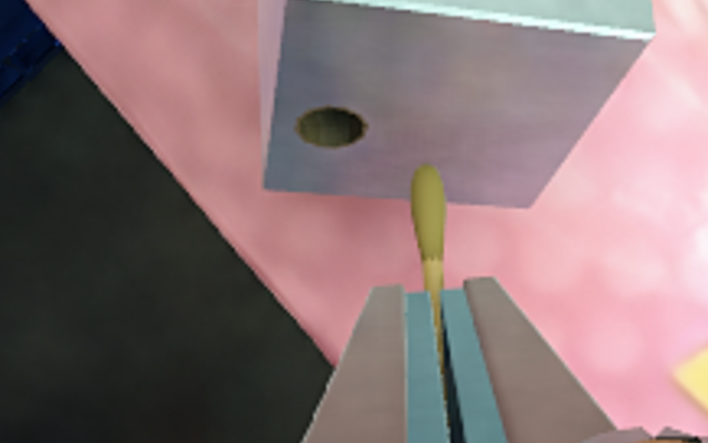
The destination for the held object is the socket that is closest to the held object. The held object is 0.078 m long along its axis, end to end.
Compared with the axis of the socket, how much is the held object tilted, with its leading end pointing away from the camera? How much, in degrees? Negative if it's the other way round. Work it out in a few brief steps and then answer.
If it were straight, the held object would be seen about 59° from end-on
It's seen about 66° from end-on
Its rear end leans 66 - 59 = 7° away from the camera, so its leading end points towards the camera
So: -7

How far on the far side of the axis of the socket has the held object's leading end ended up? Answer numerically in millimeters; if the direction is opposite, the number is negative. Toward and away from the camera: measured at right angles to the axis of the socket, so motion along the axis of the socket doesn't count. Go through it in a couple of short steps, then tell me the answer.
Leading end at (425, 165), socket at (331, 128)
Gap along the axis ≈ 3.6 mm
Pushed straight in, it lands at (423, 141)
Its miss has a component of 17.0 px away from the camera
Scale that way ≈ 4.37 px/mm
Offset = 17.0 / 4.37 = 3.9 mm
So: 3.9
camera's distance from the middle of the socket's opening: 12.2 cm
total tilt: 7 degrees
